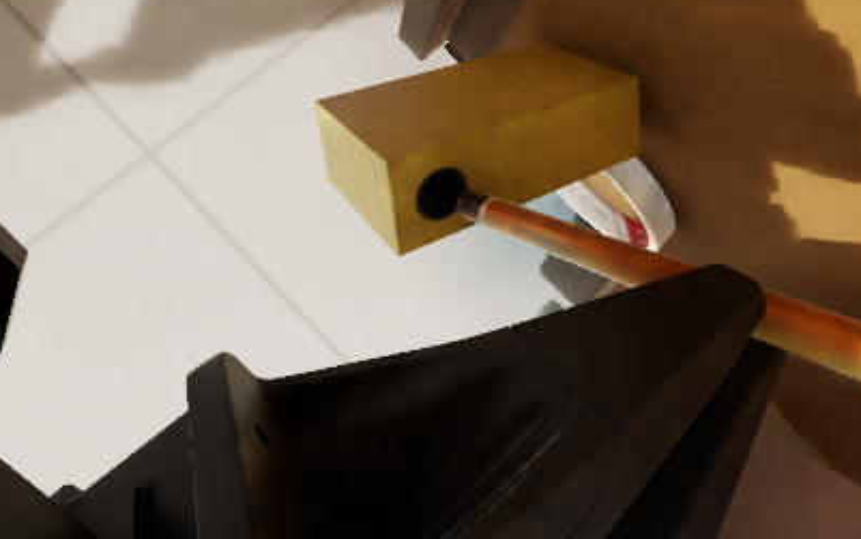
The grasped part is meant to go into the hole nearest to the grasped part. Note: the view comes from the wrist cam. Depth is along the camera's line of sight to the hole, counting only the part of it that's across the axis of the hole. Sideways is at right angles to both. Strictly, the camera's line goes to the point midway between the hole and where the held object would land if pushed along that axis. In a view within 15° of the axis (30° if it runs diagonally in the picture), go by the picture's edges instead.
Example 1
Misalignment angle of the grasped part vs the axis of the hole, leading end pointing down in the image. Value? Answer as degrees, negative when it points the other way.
+10

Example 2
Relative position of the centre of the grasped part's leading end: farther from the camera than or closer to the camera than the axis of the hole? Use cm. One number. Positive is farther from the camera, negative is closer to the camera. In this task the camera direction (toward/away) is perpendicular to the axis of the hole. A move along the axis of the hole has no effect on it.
+0.6

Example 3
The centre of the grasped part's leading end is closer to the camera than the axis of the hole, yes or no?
No
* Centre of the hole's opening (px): (442, 193)
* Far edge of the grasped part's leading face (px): (474, 209)
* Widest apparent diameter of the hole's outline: 52 px
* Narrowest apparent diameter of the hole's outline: 39 px
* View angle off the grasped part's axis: 35°
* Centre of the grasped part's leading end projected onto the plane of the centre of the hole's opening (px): (460, 198)
